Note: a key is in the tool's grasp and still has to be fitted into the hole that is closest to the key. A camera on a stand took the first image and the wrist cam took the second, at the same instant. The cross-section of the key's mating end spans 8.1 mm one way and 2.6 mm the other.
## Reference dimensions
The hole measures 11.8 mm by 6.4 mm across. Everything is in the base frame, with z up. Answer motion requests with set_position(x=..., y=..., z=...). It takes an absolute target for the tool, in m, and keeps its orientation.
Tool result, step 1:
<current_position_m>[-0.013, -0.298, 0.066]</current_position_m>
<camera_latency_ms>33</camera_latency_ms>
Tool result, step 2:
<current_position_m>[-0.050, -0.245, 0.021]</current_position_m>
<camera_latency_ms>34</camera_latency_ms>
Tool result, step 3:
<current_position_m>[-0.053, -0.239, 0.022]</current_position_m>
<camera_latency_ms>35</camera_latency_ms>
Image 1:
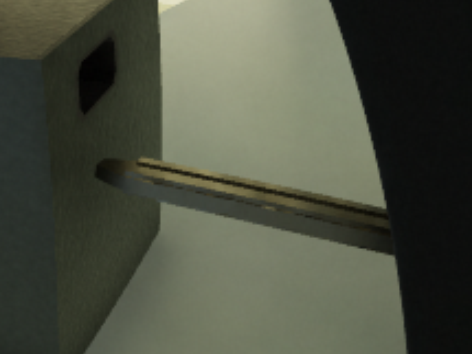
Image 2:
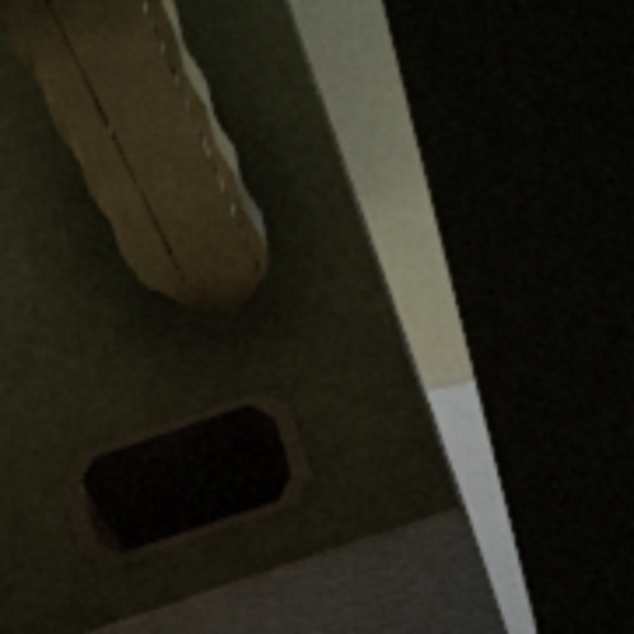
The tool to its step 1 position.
set_position(x=-0.013, y=-0.298, z=0.066)
